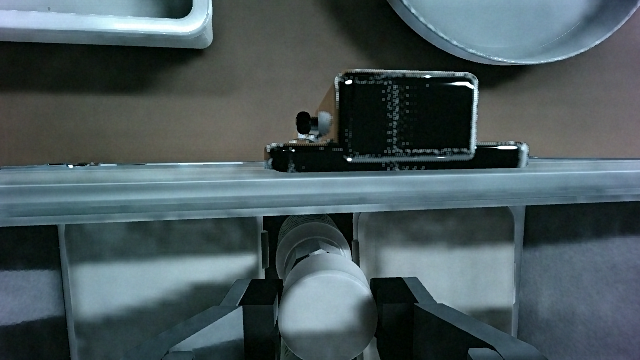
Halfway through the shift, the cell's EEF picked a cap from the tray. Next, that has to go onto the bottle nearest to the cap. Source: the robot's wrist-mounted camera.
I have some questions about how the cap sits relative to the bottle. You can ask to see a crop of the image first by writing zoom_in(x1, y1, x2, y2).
zoom_in(260, 210, 410, 360)
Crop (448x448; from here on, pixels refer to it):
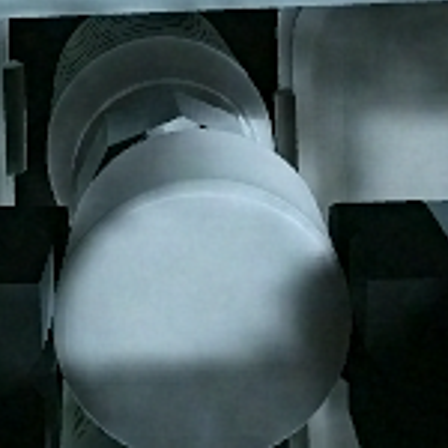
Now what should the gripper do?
Swing the cap's rear end 6.2° right, pivoting on its leading end. Shift the cap 1 mm left and 2 mm closer to the camera. Then guide it straight on.
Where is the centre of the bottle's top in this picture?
(177, 215)
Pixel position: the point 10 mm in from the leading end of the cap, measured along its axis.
(201, 304)
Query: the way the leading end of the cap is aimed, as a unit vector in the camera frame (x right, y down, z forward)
[-0.01, -0.11, 0.99]
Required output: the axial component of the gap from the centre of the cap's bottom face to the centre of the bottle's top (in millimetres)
5 mm
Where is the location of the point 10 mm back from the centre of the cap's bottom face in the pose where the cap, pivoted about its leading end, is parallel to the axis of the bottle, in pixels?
(211, 302)
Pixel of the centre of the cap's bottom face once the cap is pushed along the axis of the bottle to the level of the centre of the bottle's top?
(191, 230)
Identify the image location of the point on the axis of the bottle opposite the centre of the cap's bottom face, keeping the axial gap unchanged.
(182, 235)
